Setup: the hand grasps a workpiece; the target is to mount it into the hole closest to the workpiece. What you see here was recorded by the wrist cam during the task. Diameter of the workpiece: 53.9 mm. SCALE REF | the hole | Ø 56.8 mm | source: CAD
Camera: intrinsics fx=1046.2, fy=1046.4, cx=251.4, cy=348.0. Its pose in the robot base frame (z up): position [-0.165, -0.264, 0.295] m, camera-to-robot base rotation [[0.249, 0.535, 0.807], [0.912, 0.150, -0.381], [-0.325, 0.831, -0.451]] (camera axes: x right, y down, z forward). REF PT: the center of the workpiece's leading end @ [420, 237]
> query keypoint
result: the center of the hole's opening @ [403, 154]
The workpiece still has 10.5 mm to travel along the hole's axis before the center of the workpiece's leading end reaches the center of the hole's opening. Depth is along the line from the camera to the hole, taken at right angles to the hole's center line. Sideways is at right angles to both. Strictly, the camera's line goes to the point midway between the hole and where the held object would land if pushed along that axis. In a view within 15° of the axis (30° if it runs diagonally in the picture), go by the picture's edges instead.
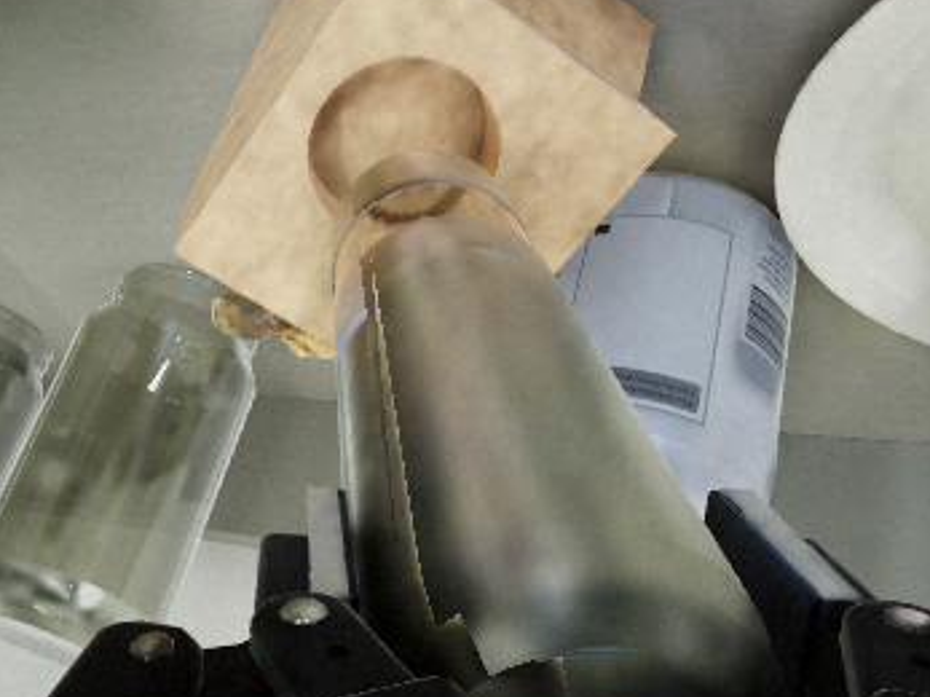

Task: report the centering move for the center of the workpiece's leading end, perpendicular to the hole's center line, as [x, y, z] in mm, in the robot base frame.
[-20.4, -4.0, -9.7]
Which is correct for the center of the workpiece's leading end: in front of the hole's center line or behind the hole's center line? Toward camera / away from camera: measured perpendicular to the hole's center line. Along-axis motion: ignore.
Behind
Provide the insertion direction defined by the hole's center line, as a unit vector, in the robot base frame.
[0.46, -0.39, -0.80]
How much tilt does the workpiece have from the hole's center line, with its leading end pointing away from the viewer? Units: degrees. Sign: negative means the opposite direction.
5
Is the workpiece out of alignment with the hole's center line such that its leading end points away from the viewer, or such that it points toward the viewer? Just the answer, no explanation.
Away
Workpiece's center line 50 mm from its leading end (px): [439, 299]
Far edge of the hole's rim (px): [430, 238]
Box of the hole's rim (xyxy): [306, 56, 500, 243]
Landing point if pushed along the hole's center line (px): [416, 224]
